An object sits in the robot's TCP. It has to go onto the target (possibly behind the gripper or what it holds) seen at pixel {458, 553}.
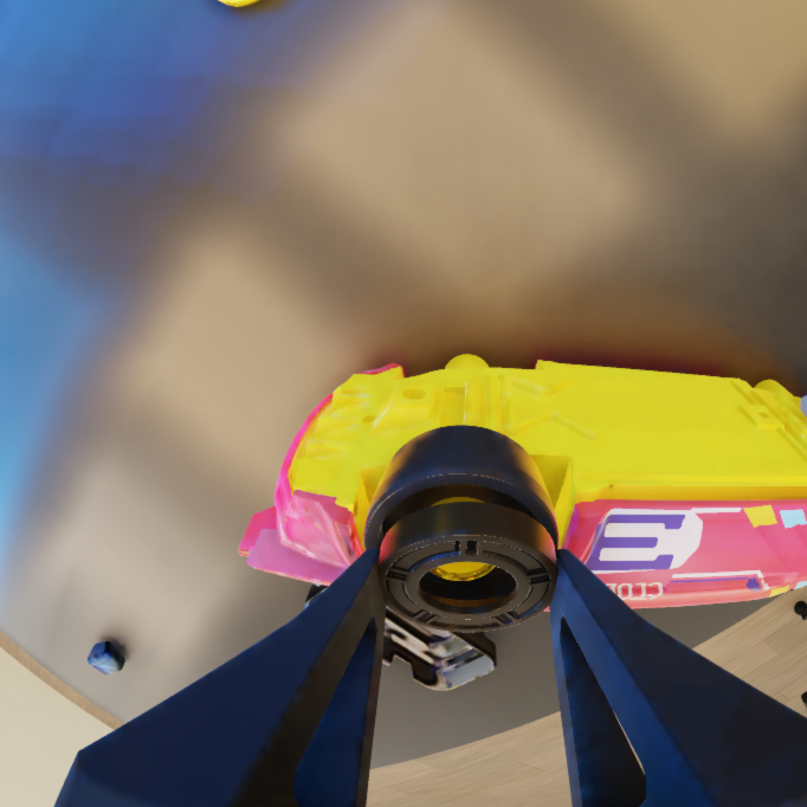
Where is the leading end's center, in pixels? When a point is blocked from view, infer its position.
(467, 558)

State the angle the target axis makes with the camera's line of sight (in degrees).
43.7°

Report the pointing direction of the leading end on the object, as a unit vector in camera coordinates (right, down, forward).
[-0.01, -0.60, 0.80]

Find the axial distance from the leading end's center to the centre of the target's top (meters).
0.0068 m

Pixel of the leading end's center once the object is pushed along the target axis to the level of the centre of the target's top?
(468, 538)

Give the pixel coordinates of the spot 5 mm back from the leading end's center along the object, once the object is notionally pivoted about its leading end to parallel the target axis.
(467, 574)

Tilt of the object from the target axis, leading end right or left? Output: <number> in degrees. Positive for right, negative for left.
-1.2

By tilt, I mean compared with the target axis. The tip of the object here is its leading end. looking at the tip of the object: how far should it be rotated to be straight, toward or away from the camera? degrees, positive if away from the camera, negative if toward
+10.0°

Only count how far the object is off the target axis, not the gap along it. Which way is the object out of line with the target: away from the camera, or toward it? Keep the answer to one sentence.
It is out of line toward the camera.

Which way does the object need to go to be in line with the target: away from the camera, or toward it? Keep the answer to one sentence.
It needs to go away from the camera.
